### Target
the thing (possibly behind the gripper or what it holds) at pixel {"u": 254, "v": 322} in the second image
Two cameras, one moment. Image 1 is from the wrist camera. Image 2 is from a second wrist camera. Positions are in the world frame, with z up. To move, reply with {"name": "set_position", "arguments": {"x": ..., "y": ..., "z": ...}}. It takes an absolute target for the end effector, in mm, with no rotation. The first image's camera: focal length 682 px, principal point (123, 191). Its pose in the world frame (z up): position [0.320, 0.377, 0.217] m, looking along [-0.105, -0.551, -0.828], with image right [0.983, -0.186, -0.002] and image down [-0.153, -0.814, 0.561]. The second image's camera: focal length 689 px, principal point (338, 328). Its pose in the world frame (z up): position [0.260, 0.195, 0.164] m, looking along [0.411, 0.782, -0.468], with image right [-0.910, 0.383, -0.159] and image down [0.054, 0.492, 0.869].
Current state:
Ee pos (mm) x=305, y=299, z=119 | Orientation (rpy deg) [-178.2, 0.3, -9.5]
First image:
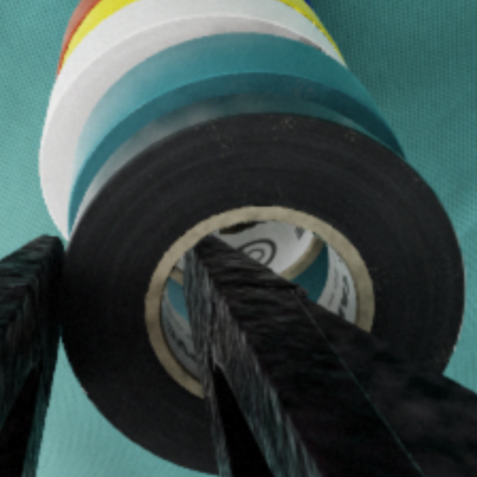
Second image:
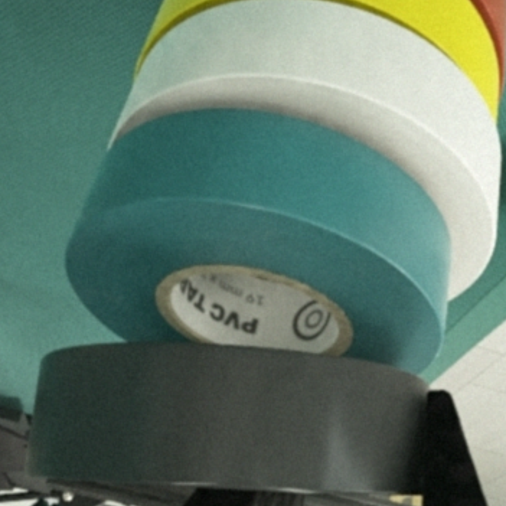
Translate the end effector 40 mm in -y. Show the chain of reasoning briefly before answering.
Now at x=305, y=299, z=119
Move by x=0, y=-40, z=0
x: 305 + 0 = 305
y: 299 - 40 = 259
z: 119 + 0 = 119
=> {"name": "set_position", "arguments": {"x": 305, "y": 259, "z": 119}}
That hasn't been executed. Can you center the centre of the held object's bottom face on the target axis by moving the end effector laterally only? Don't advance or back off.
{"name": "set_position", "arguments": {"x": 305, "y": 299, "z": 119}}
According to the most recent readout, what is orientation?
[-178.2, 0.3, -9.5]
